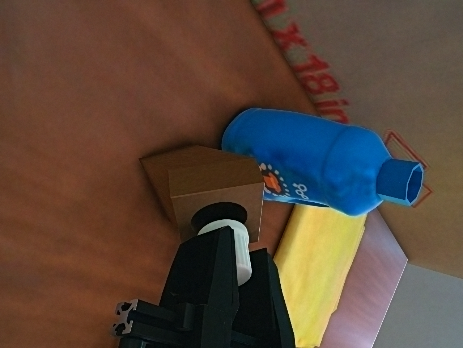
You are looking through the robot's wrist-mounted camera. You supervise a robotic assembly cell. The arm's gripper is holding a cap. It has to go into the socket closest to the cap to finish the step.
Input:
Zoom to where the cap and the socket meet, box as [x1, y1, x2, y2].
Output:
[150, 160, 270, 280]
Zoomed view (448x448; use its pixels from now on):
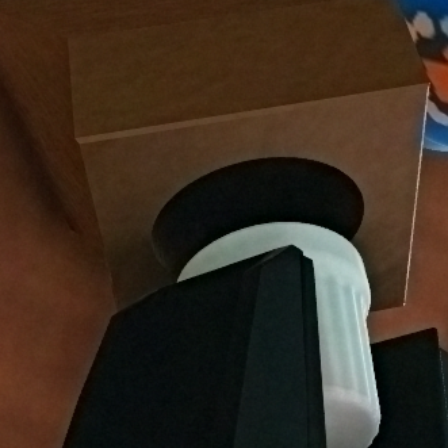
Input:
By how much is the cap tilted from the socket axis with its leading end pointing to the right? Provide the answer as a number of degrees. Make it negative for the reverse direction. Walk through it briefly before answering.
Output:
Leading end at (269, 281)
10 mm back along its center line: (280, 343)
If it were straight, that would be at (283, 346)
The difference has a component of 2.1 px to the left
At about 7.79 px/mm, that's 2.1 / 7.79 = 0.3 mm
Its tail end leans asin(0.3 / 10) = 2° that way, so its leading end points to the right
Answer: 2
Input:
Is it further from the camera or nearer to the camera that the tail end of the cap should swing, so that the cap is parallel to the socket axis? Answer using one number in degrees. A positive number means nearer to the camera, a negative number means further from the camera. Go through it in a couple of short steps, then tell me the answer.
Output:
Leading end at (269, 281)
10 mm back along its center line: (280, 343)
If it were straight, that would be at (283, 346)
The difference has a component of 3.0 px nearer to the camera
At about 3.91 px/mm, that's 3.0 / 3.91 = 0.8 mm
Its tail end leans asin(0.8 / 10) = 5° that way, so its leading end points further from the camera
Answer: -5
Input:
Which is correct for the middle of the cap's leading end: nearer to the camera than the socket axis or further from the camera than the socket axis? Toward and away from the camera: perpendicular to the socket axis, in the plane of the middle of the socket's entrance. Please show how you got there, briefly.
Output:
Leading end at (269, 281), socket at (259, 227)
Gap along the axis ≈ 4.6 mm
Pushed straight in, it lands at (263, 253)
Its miss has a component of 26.1 px further from the camera
Scale that way ≈ 4.21 px/mm
Offset = 26.1 / 4.21 = 6.2 mm
Answer: further
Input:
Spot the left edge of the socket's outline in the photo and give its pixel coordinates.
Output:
(152, 251)
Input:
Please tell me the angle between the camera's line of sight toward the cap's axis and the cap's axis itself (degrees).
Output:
53°
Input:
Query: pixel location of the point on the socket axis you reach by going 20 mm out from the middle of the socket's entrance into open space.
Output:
(287, 360)
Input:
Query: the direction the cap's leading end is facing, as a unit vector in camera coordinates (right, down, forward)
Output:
[-0.17, -0.65, 0.74]
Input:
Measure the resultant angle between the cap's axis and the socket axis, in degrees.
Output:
5°
